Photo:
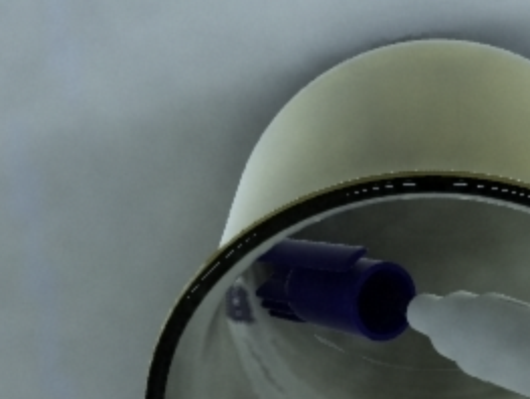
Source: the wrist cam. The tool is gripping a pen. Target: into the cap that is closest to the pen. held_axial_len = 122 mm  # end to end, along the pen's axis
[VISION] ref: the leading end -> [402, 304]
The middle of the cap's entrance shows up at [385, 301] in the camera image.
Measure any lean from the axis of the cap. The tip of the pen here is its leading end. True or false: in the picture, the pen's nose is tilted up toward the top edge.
True
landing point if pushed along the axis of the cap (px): [386, 301]
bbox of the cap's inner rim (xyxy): [357, 268, 411, 335]
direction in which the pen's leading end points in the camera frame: [-0.52, -0.17, 0.84]
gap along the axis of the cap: 5.4 mm
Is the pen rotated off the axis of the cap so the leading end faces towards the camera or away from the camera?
away
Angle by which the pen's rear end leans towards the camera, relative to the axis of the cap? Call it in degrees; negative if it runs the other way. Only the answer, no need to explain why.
+4.4
